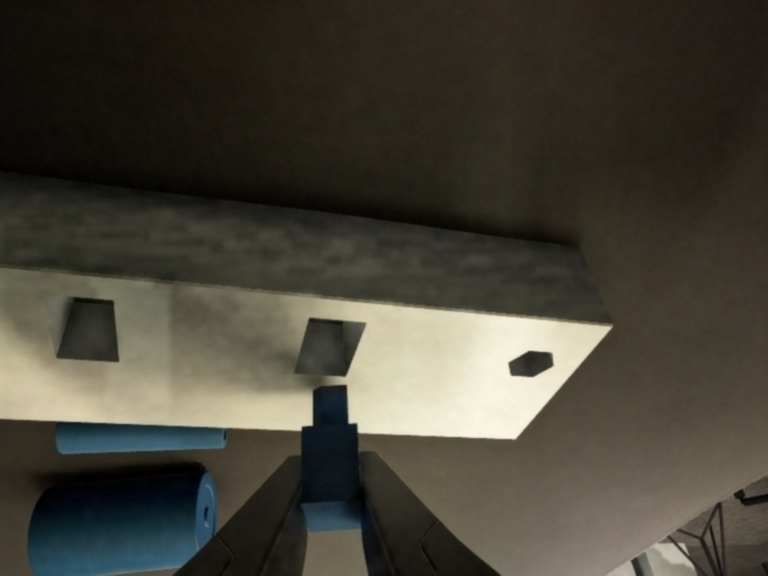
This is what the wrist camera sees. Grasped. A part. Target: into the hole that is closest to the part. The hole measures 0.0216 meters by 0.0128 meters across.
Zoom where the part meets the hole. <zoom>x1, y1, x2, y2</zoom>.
<zoom>190, 246, 520, 576</zoom>
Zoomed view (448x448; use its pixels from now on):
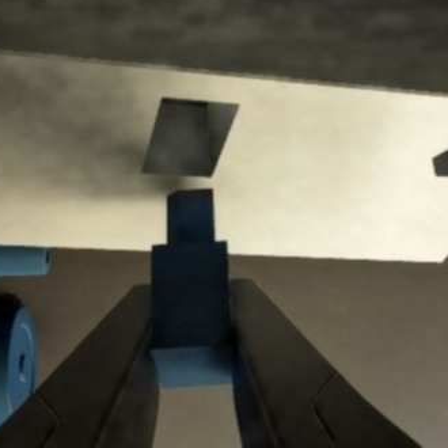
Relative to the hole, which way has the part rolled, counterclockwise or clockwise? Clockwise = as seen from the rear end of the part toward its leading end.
counterclockwise
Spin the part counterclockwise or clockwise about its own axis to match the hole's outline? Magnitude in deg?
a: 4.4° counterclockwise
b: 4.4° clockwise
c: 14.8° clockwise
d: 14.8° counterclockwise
c
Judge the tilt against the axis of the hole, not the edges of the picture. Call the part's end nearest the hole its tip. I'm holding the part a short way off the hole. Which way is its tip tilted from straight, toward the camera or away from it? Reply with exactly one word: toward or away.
toward
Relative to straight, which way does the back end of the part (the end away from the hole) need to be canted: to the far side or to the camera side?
Camera side
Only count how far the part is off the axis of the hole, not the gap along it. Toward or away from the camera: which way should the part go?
Toward the camera
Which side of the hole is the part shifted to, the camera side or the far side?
The far side, 12.8 mm.
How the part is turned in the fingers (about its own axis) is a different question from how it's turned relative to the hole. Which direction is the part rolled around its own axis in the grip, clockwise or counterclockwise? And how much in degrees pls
0.9° counterclockwise
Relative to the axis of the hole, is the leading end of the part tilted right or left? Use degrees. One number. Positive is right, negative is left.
1.4
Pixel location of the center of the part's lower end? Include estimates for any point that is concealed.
[192, 211]
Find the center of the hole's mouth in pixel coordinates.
[188, 140]
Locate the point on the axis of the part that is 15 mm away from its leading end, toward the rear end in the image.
[193, 294]
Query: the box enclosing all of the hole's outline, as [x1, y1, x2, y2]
[140, 97, 240, 177]
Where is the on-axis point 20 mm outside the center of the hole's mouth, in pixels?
[193, 246]
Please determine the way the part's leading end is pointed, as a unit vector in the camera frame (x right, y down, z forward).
[-0.07, -0.80, 0.59]
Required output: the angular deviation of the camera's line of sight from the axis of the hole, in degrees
54.3
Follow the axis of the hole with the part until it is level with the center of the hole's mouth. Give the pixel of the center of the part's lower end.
[190, 181]
